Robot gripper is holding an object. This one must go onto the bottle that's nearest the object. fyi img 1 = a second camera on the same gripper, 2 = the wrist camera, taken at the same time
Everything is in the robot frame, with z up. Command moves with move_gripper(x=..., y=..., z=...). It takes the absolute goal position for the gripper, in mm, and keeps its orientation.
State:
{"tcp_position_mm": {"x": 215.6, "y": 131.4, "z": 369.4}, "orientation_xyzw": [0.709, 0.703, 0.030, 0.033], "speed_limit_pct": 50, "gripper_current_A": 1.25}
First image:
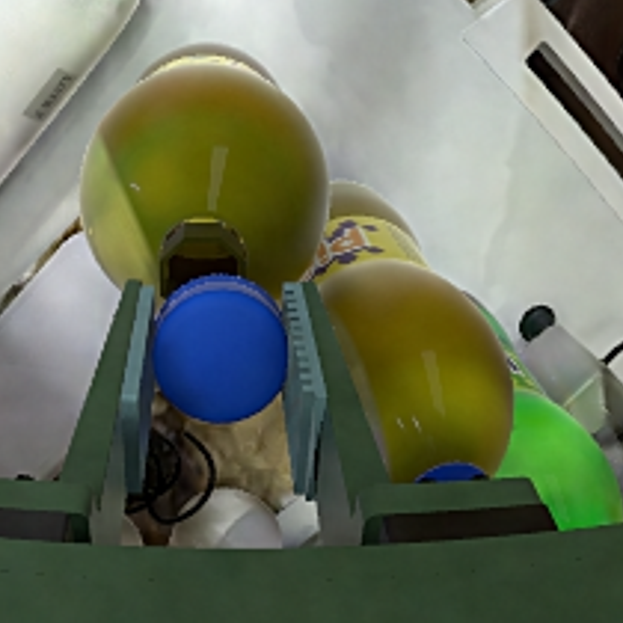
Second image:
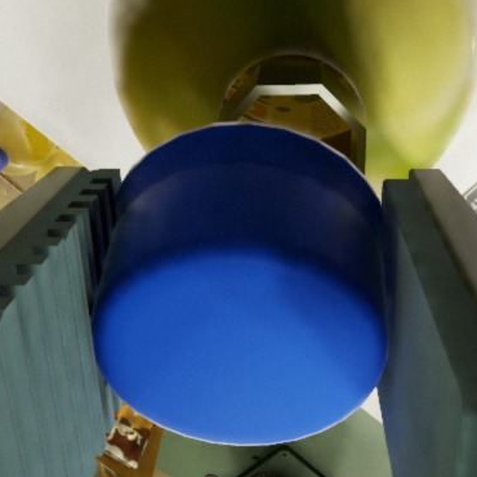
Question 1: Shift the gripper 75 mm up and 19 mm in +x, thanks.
move_gripper(x=234.6, y=131.4, z=444.4)
